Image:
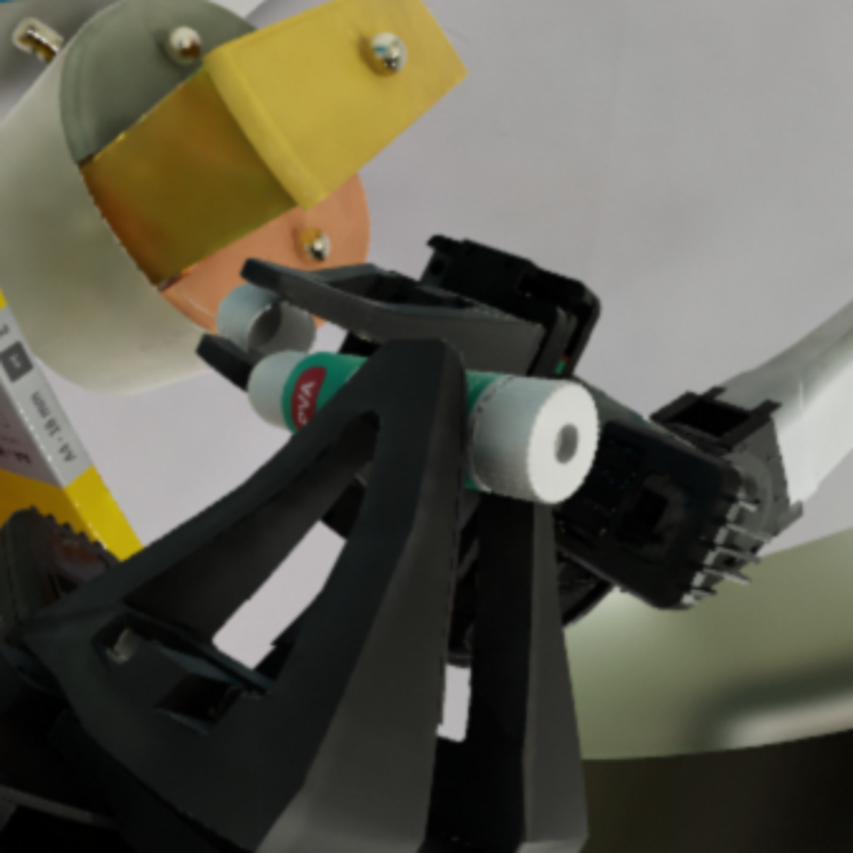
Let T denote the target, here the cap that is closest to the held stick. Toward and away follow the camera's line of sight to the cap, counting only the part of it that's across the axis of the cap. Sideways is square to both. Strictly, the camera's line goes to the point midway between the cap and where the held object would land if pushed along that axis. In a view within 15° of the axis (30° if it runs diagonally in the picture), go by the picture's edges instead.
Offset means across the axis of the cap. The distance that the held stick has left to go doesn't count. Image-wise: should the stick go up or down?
Up
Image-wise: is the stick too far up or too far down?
Too far down
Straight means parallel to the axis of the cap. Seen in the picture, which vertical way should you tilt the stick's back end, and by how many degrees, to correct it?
Down, 15°
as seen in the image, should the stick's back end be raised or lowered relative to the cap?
it should be lowered.
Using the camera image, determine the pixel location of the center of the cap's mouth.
(280, 339)
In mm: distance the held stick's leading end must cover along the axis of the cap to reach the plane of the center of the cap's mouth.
19 mm
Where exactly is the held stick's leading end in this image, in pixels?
(275, 386)
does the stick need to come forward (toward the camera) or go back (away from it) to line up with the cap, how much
back, 4 mm
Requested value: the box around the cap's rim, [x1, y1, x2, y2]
[246, 304, 313, 372]
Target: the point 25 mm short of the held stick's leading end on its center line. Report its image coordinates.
(348, 404)
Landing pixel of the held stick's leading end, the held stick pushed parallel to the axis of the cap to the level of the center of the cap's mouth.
(244, 360)
